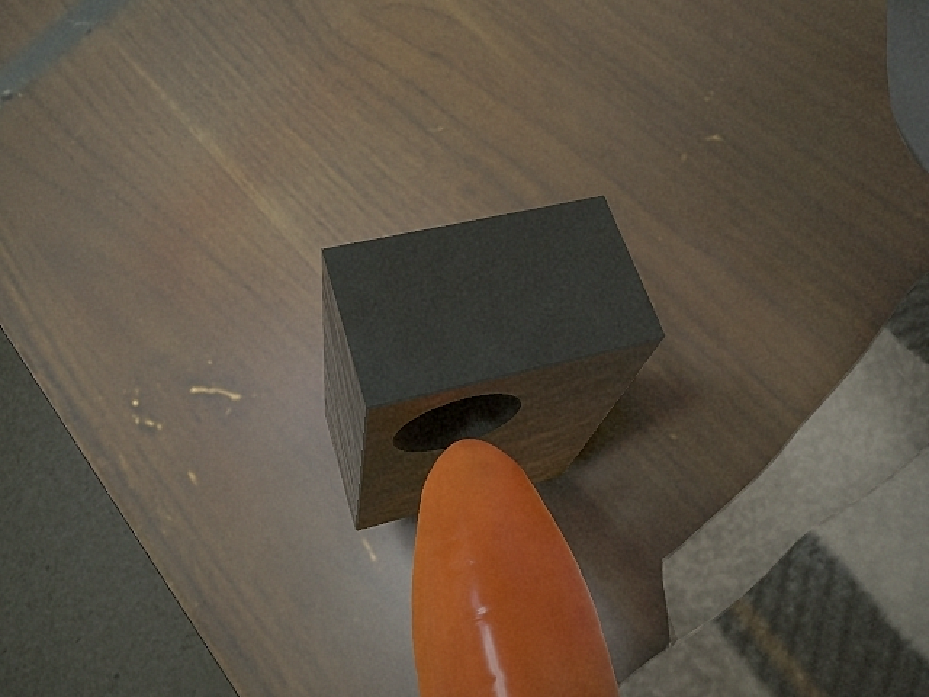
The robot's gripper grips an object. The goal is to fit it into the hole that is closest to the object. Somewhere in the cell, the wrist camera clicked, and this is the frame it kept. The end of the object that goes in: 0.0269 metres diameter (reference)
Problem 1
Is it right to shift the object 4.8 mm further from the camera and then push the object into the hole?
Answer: No. Tilt the object's tail end 5 degrees to the right, pivoting on its leading end. Then make that move, and guide it straight in.
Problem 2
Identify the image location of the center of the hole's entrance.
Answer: (457, 424)
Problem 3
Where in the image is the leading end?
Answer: (463, 440)
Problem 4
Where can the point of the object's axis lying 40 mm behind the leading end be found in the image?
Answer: (503, 626)
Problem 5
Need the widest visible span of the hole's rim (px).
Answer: 134 px
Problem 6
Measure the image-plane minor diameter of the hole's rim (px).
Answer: 42 px
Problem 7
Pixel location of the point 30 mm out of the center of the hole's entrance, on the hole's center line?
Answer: (498, 551)
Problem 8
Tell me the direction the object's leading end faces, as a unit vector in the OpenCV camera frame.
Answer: [-0.20, -0.90, 0.39]
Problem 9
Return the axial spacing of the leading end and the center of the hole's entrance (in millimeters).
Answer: 5.7 mm
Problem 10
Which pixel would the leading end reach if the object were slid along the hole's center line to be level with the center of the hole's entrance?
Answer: (456, 417)
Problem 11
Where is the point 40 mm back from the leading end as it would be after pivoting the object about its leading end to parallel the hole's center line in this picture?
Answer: (522, 621)
